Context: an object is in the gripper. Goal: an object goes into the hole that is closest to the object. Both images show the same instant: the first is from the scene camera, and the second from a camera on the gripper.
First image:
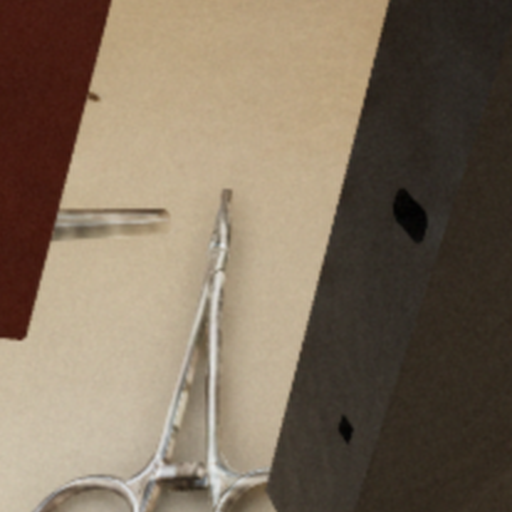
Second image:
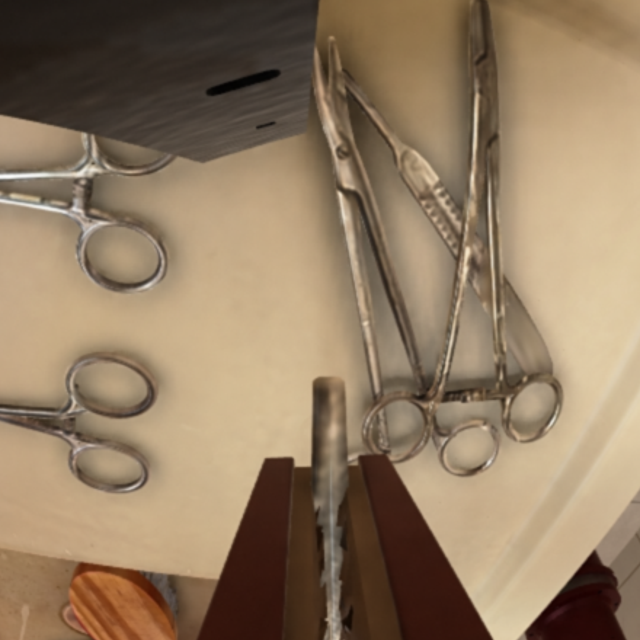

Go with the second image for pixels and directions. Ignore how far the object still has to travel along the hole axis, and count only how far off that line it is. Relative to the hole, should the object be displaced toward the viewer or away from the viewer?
Away from the viewer
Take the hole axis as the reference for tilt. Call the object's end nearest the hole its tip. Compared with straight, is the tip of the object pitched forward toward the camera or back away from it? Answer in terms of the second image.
The tip is pitched forward toward the camera.
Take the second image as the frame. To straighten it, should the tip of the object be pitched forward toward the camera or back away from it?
The tip should be pitched back away from the camera.
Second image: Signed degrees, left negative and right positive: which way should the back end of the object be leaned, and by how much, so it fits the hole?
+13°
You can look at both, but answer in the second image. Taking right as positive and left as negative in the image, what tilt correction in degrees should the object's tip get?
-13°
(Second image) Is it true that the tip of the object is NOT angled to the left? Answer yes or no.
yes
